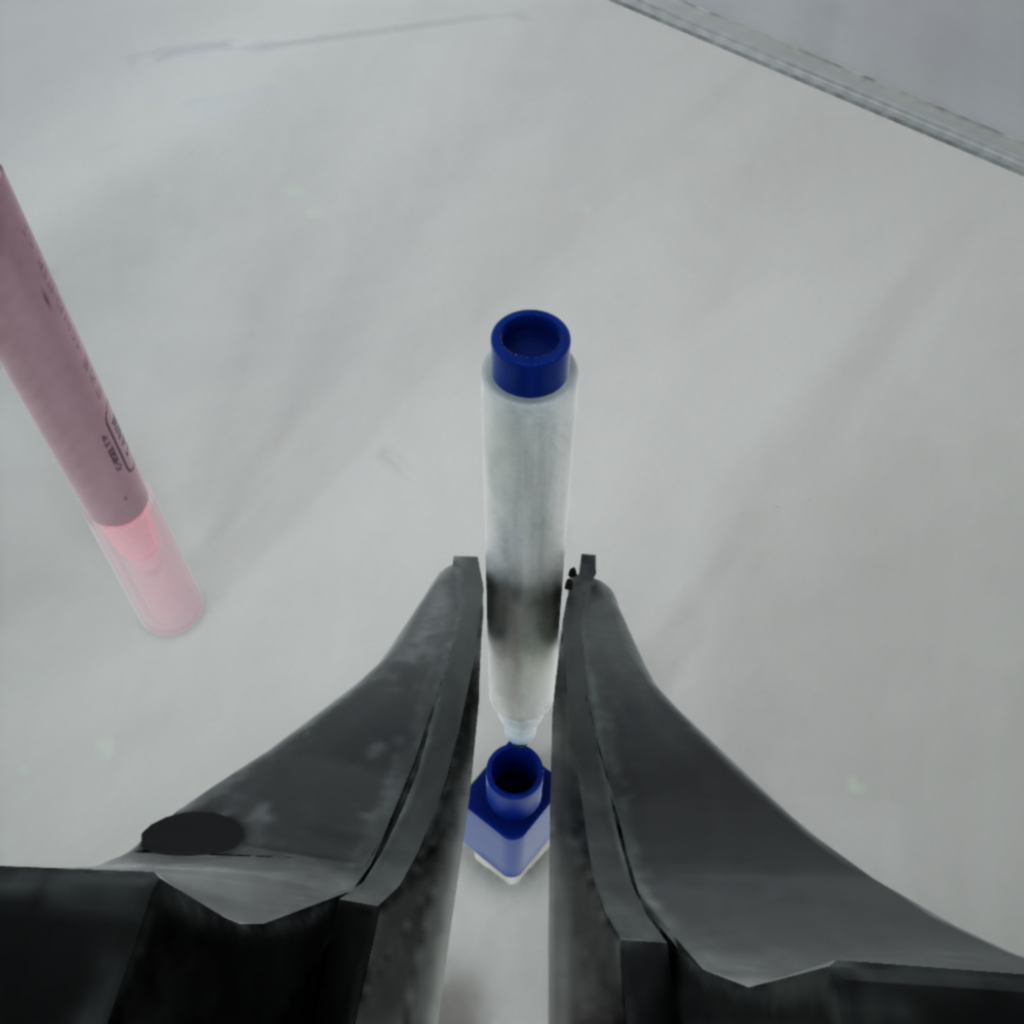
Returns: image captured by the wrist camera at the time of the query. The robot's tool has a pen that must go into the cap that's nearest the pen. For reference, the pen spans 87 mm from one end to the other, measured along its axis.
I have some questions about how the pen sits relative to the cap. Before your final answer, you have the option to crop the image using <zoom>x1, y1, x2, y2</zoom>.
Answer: <zoom>390, 620, 590, 820</zoom>
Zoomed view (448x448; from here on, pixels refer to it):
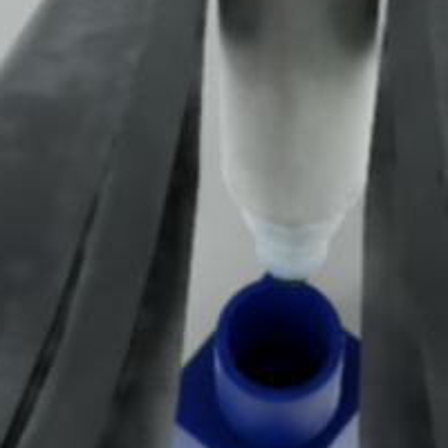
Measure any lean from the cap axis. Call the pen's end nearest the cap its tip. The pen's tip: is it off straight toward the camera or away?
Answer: Toward, by 4°.
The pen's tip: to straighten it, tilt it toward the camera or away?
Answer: Away, by 4°.
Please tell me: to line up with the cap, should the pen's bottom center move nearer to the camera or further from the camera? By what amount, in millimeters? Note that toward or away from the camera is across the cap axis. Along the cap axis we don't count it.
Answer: 3 mm nearer
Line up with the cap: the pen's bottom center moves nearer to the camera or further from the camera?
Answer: nearer
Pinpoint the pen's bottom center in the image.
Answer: (291, 271)
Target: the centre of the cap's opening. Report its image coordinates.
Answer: (279, 336)
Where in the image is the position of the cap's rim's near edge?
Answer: (277, 388)
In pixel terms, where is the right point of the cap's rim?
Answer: (332, 338)
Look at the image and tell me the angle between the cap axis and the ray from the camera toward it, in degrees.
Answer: 20
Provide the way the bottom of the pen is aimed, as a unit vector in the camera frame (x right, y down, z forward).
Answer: [-0.01, 0.60, 0.80]
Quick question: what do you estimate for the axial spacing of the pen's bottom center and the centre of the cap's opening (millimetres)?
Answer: 5
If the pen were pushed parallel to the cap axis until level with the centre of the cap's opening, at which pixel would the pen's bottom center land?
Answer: (290, 295)
